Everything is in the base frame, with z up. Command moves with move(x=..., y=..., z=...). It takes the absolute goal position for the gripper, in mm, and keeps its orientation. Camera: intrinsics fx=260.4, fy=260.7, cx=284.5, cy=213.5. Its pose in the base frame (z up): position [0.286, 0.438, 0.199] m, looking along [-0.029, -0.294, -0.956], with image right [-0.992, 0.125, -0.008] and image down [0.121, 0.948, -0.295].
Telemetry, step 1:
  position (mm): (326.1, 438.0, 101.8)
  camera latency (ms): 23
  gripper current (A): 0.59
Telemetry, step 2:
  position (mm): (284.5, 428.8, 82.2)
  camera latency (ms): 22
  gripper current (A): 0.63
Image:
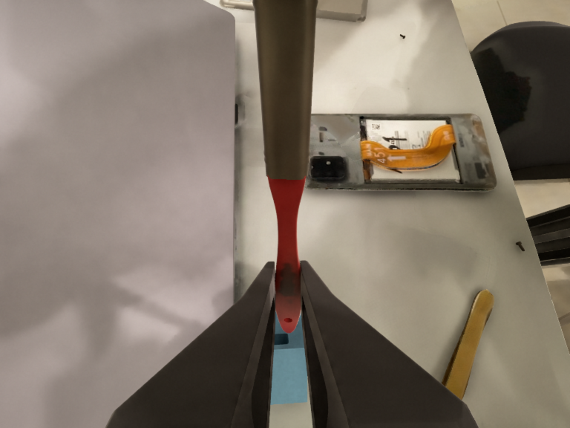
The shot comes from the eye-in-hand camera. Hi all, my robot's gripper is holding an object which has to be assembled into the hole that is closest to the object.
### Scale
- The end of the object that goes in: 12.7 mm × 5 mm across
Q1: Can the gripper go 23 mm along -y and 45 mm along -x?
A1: move(x=239.5, y=405.8, z=82.2)
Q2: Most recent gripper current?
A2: 0.63 A
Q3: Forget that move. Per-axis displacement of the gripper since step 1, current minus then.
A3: (-41.6, -9.2, -19.6)
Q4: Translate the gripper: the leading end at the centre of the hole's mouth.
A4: move(x=292.9, y=433.1, z=79.5)
